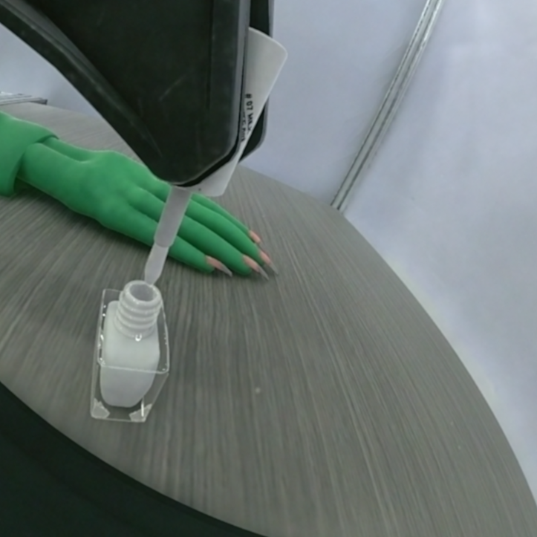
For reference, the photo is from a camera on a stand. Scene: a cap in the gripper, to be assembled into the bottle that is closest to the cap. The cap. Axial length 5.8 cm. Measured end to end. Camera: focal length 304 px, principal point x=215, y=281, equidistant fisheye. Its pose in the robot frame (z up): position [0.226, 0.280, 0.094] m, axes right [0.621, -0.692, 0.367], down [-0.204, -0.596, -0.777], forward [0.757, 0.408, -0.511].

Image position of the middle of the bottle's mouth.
x=143, y=291
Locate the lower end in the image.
x=148, y=282
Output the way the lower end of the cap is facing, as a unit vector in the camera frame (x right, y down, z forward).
[-0.38, 0.76, 0.52]
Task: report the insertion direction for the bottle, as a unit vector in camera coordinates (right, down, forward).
[-0.37, 0.78, 0.51]
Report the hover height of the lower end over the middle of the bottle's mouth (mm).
7.0
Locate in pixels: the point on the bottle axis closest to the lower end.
x=149, y=270
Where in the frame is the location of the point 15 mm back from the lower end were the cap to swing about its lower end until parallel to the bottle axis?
x=166, y=228
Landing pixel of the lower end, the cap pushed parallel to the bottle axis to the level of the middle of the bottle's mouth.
x=142, y=304
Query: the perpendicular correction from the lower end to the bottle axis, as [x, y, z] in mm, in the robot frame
[3.3, 3.9, 0.0]
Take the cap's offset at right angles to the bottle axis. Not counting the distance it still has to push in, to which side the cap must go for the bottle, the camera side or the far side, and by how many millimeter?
To the far side, 5.1 mm.
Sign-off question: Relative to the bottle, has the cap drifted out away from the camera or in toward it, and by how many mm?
In toward the camera, 5.1 mm
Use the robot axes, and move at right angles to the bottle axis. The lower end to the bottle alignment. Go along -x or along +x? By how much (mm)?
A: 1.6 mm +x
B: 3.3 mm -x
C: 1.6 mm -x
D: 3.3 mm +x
D
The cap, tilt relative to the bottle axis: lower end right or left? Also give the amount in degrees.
1° left
